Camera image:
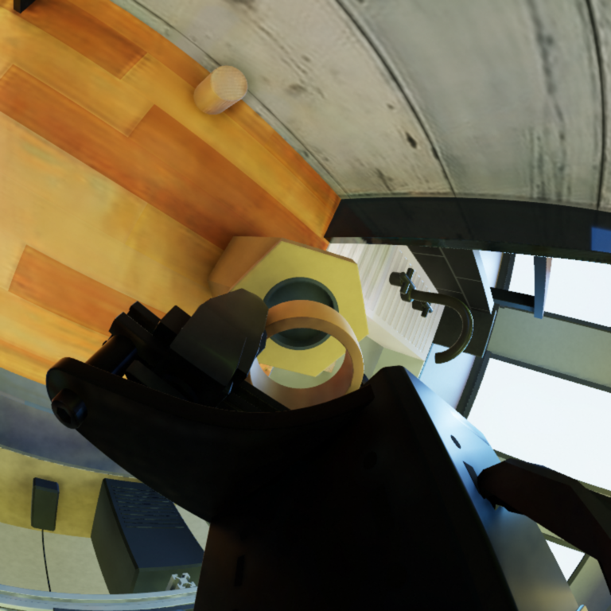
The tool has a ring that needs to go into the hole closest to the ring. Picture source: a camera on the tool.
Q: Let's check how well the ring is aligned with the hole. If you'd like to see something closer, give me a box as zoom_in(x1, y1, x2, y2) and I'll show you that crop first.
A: zoom_in(180, 190, 460, 470)
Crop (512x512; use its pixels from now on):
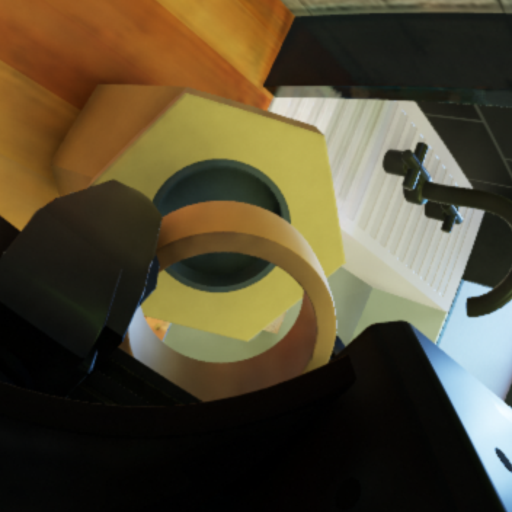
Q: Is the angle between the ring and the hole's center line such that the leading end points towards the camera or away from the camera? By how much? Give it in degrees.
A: 0°
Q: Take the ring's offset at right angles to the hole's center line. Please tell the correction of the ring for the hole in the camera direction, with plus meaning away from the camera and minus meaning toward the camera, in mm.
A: +13 mm
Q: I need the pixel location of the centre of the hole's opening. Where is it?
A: [219, 228]
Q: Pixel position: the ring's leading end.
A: [221, 295]
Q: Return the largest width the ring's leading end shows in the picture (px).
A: 202
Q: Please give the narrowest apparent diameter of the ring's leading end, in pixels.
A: 176
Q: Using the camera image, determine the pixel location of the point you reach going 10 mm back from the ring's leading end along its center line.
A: [222, 322]
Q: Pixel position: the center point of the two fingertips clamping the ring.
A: [215, 303]
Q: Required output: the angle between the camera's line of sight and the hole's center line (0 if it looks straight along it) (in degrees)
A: 22
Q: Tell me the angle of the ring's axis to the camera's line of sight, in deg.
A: 29
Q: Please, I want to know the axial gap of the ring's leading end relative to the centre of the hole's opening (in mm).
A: 69
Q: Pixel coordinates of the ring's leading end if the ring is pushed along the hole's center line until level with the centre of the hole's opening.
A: [215, 189]
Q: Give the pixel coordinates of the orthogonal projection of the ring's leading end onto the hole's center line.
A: [226, 351]
